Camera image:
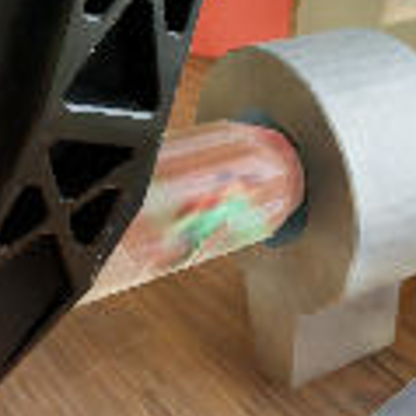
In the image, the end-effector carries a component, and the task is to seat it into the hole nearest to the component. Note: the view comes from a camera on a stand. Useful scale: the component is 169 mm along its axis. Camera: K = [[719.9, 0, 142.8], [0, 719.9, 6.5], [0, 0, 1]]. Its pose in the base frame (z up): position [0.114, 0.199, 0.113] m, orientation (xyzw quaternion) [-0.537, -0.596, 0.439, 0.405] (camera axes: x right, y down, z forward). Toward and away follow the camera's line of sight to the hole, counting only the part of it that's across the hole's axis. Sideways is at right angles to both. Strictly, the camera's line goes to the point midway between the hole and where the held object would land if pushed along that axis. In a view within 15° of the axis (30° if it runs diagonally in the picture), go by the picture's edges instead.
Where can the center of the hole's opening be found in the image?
[262, 177]

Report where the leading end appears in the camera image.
[278, 169]

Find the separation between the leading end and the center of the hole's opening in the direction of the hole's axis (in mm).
1 mm

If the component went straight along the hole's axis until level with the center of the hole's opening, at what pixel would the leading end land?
[281, 168]

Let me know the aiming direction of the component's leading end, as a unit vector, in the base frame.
[-0.59, 0.81, 0.00]

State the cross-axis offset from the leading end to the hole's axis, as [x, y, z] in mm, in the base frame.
[-4.4, -2.9, -4.5]

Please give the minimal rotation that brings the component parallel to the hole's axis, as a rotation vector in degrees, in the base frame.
[0, 0, -3]

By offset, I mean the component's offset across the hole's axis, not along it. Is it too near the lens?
Yes

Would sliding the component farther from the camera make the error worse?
No
